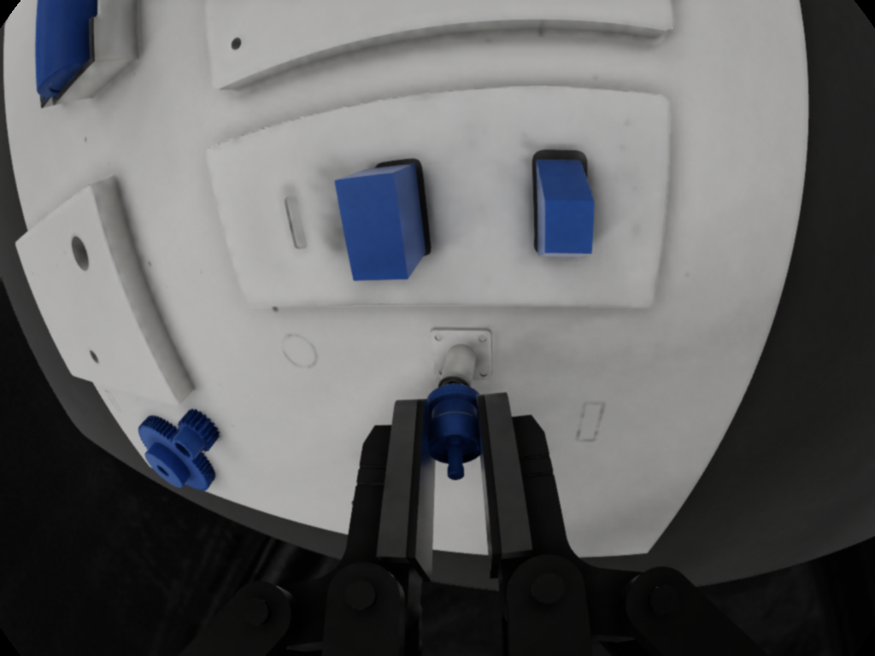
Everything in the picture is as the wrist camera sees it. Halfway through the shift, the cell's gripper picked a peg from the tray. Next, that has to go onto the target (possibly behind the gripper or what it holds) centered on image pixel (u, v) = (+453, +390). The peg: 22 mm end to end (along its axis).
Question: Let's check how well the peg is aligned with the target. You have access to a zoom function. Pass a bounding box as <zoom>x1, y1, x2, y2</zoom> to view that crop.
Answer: <zoom>390, 360, 540, 510</zoom>
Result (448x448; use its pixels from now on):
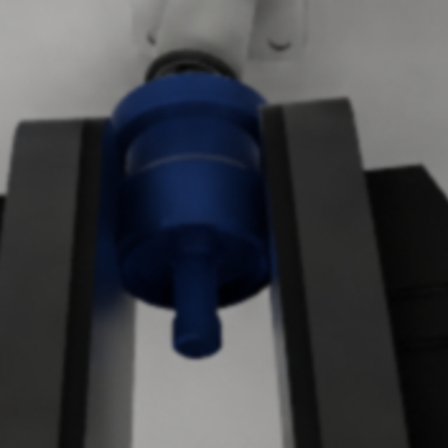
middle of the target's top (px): (191, 91)
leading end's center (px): (192, 125)
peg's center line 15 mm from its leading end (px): (195, 270)
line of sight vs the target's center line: 42°
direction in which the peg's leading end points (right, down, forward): [0.01, -0.60, 0.80]
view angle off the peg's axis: 48°
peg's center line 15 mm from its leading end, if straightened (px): (161, 257)
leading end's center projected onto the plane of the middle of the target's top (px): (196, 106)

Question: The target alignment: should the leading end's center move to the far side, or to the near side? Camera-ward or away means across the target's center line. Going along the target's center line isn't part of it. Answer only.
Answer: near side

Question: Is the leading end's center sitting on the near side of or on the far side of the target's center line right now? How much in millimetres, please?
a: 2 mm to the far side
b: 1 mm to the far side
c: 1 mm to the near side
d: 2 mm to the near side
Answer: a

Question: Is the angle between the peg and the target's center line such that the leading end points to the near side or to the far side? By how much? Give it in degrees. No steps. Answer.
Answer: 4° to the near side

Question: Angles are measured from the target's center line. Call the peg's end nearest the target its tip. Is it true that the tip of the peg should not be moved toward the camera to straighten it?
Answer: Yes

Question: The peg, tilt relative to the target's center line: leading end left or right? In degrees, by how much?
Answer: 11° left
